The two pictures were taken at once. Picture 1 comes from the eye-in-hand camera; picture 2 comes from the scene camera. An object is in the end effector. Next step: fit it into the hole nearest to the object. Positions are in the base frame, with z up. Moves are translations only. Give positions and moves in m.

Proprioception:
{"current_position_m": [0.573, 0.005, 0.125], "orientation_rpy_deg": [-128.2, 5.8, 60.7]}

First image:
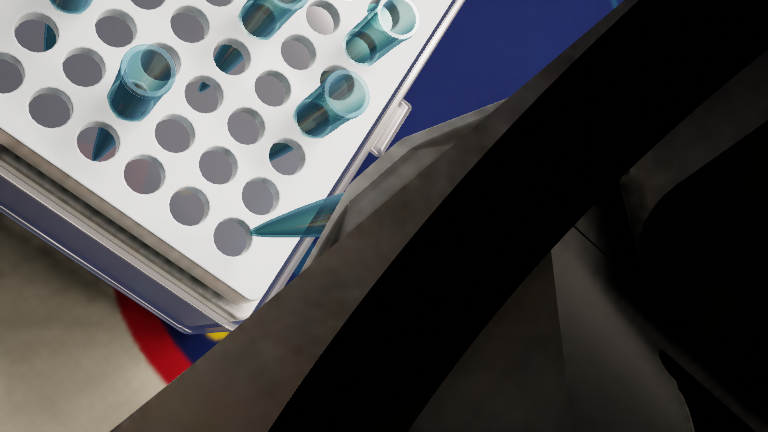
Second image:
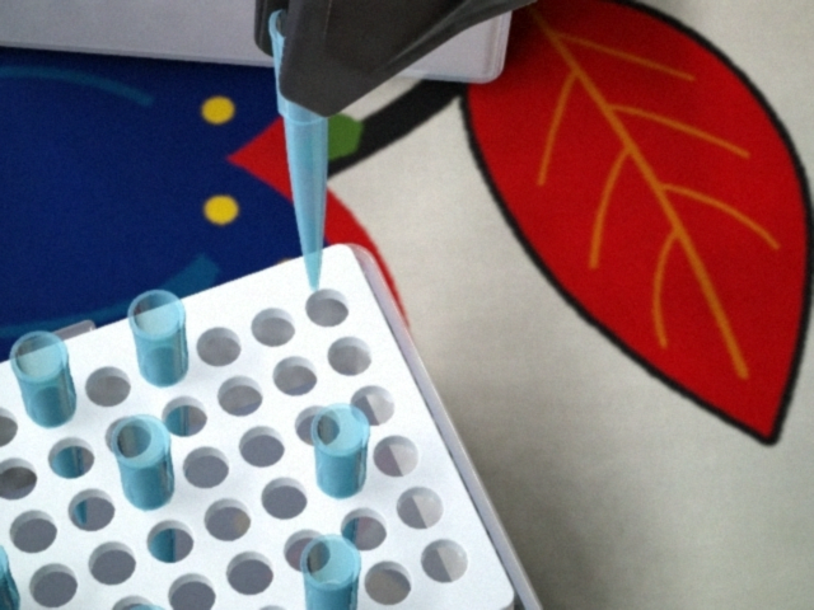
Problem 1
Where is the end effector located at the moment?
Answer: [0.573, 0.005, 0.125]

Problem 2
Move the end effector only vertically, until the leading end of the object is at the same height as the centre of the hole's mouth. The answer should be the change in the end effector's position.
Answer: [0.000, 0.000, -0.005]
